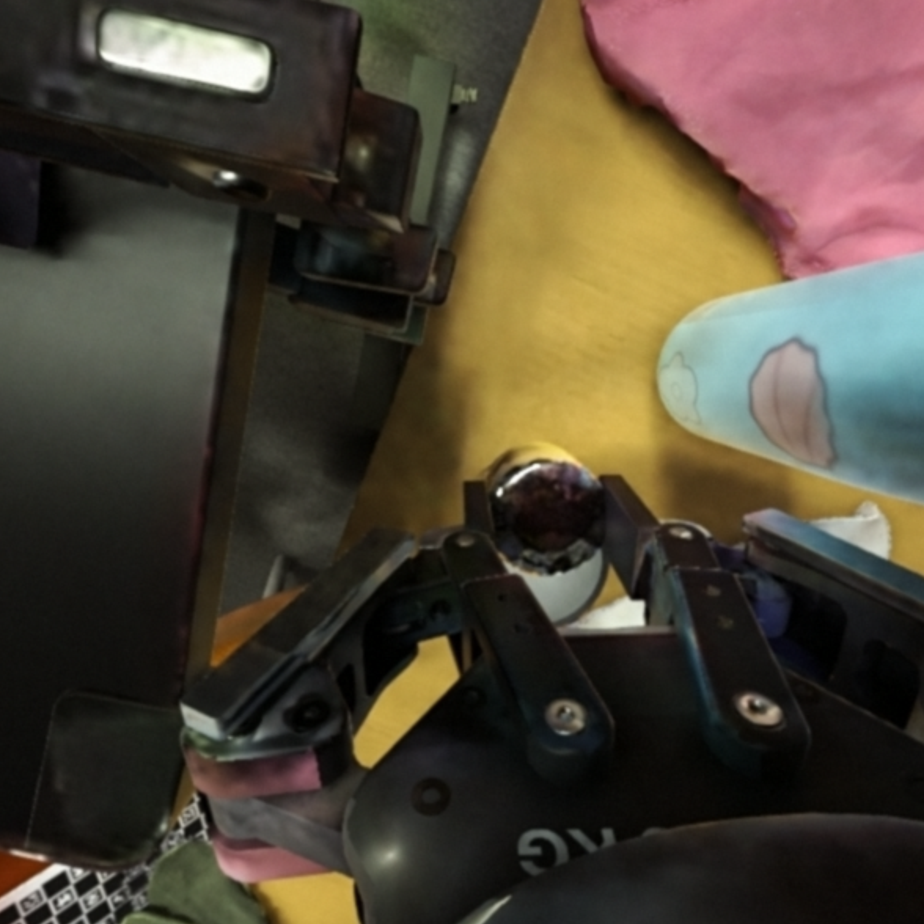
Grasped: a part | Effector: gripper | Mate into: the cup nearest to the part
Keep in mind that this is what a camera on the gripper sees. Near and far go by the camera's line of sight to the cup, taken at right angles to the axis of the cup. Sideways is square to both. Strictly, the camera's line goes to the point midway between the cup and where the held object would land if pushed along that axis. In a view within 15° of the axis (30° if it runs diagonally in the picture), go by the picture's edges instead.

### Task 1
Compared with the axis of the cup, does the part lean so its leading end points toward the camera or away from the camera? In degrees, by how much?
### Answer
0°
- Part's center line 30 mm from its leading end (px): [547, 520]
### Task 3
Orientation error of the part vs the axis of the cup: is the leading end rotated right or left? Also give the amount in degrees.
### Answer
0°
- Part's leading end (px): [534, 494]
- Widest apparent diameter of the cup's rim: 135 px
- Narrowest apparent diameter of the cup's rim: 124 px
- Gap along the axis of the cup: 11 mm
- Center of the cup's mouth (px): [533, 562]
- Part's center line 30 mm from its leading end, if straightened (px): [547, 519]
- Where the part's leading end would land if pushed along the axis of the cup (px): [530, 486]
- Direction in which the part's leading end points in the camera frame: [0.03, -0.21, 0.98]
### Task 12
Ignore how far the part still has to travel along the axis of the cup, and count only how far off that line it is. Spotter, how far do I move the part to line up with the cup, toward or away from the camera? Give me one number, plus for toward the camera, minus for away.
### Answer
-29 mm
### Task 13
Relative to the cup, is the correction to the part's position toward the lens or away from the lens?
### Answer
Away from the lens
